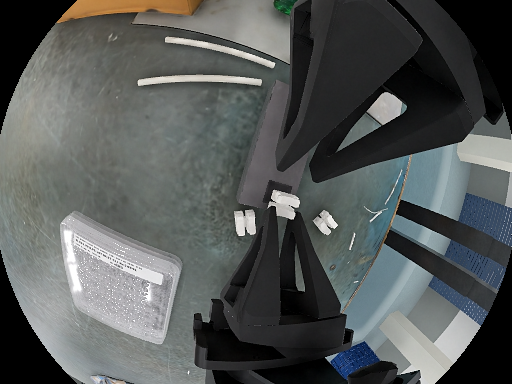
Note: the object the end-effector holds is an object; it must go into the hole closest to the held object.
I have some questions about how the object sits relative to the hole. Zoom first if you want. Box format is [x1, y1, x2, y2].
[240, 150, 340, 250]
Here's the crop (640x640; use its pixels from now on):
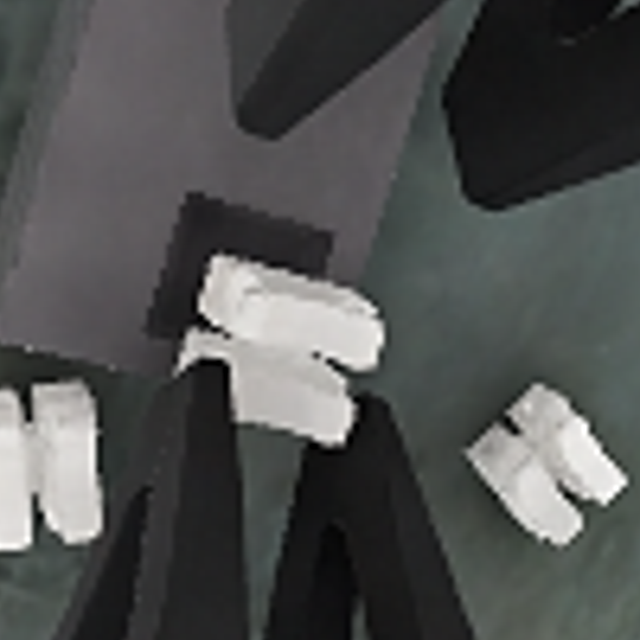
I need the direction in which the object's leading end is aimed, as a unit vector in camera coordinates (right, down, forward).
[-0.19, -0.25, 0.95]
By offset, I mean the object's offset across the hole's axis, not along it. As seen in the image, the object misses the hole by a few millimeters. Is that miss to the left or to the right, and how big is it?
To the right, 2.1 mm
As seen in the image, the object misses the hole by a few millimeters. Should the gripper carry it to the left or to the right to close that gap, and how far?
To the left, 2.1 mm
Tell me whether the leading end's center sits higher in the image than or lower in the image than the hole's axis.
lower
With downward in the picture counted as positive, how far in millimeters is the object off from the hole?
+6.1 mm
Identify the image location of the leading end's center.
(262,335)
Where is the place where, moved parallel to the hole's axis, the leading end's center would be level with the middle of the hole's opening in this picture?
(255,329)
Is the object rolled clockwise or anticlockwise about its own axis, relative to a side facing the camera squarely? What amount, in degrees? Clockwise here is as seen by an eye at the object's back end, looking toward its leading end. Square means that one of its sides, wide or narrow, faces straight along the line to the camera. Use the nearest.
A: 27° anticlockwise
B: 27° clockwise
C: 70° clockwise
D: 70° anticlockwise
A
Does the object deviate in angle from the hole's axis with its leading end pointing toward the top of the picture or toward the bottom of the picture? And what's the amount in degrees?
up, 1°
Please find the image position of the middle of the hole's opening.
(241,283)
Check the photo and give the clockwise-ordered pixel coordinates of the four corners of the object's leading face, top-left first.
(213,251), (351,289), (306,412), (170,381)
